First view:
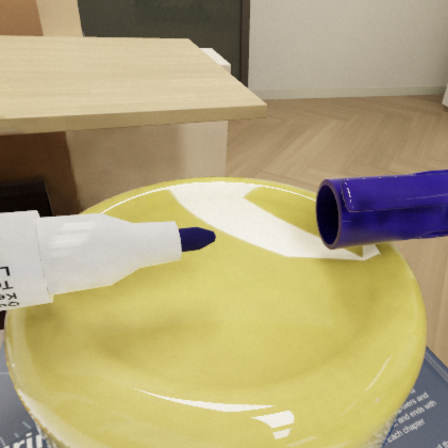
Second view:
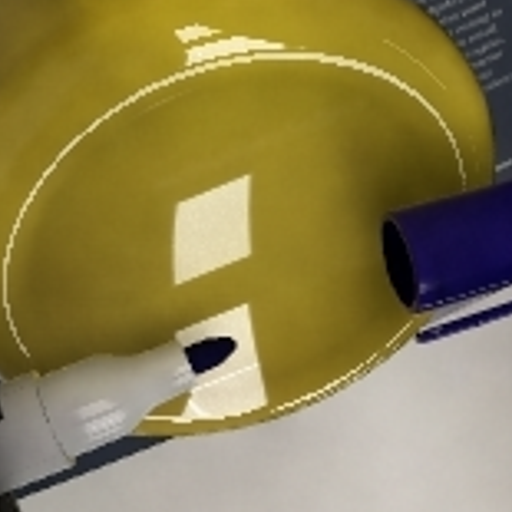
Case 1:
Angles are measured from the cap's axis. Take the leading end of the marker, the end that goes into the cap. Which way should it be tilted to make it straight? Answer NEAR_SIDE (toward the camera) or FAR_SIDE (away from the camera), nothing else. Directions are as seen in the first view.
NEAR_SIDE

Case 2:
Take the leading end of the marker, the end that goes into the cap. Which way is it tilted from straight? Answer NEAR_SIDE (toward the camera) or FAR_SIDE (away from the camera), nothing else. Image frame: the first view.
FAR_SIDE

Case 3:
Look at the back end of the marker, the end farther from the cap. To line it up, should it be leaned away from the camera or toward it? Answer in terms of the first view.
Away

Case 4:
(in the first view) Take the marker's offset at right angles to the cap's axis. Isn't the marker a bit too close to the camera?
Yes

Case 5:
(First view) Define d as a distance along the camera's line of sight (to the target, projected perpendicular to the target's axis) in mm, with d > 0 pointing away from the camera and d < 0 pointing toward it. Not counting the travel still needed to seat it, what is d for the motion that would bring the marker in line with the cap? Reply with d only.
6

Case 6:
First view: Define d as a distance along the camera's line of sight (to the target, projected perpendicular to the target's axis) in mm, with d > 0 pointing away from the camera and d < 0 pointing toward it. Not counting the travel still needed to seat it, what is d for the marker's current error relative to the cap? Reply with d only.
-6

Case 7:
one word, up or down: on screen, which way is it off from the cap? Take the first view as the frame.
down
